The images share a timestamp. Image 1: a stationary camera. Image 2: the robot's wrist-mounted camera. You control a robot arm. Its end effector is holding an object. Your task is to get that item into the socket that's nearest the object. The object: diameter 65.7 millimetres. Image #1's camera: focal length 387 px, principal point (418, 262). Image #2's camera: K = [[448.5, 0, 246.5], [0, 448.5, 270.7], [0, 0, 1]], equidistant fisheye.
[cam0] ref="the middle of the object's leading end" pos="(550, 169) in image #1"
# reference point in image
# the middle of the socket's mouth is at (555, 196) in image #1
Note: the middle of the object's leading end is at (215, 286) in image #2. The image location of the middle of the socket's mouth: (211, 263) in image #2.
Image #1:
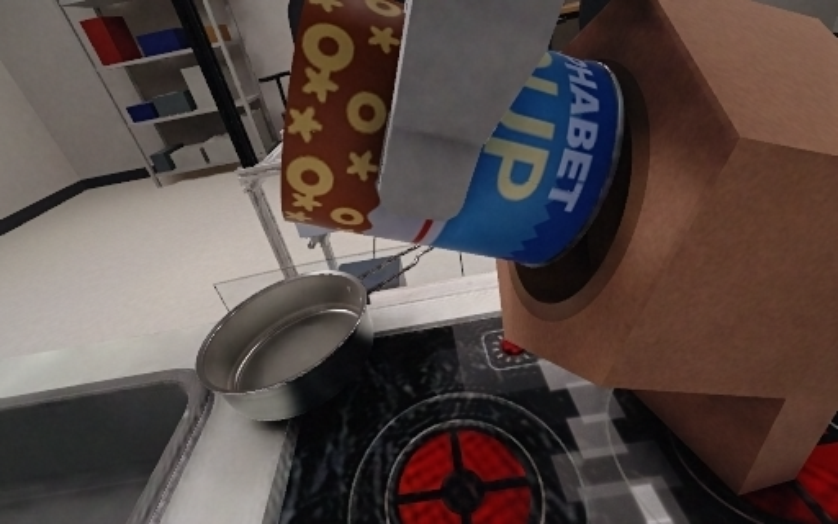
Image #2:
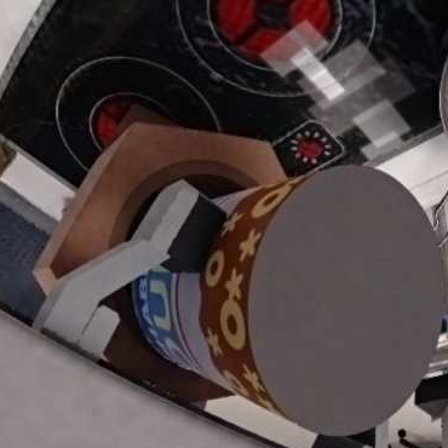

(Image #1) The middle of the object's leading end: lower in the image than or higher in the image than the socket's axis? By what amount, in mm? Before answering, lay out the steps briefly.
Leading end at (550, 169), socket at (555, 196)
Gap along the axis ≈ 2.6 mm
Pushed straight in, it lands at (557, 171)
Its miss has a component of 25.9 px toward the top of the picture
Scale that way ≈ 3.12 px/mm
Offset = 25.9 / 3.12 = 8.3 mm
Answer: Higher, 8.3 mm
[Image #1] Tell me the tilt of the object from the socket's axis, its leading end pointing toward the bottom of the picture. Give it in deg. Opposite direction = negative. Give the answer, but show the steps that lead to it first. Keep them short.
Leading end at (550, 169)
50 mm back along its center line: (404, 134)
If it were straight, that would be at (401, 145)
The difference has a component of 10.8 px toward the top of the picture
At about 3.42 px/mm, that's 10.8 / 3.42 = 3.2 mm
Its back end leans asin(3.2 / 50) = 4° that way, so its leading end points toward the bottom of the picture
Answer: 4
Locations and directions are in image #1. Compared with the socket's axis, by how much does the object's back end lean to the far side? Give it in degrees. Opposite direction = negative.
-3
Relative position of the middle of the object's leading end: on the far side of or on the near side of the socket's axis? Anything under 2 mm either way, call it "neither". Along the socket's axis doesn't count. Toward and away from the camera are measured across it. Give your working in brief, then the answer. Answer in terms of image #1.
Image #1: leading end at (550, 169), socket at (555, 196)
Image #2: leading end at (215, 286), socket at (211, 263)
Let g be the gap along the axis, d the offset away from image #1's camera, and s the offset downward in image #1
s ≈ -8.3 mm
In image #1 it looks 3.4 mm out along the axis: 0.89 g + 0.46 d + 0.02 s = 3.4
In image #2 it looks 0.9 mm out along the axis: 0.48 g + 0.82 d + 0.3 s = 0.9
Solving: g = 2.7 mm, d = 2.6 mm
Answer: Far side
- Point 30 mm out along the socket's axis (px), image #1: (468, 183)
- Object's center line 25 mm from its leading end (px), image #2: (248, 290)
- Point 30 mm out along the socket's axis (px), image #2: (255, 259)
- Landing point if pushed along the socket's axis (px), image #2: (212, 286)
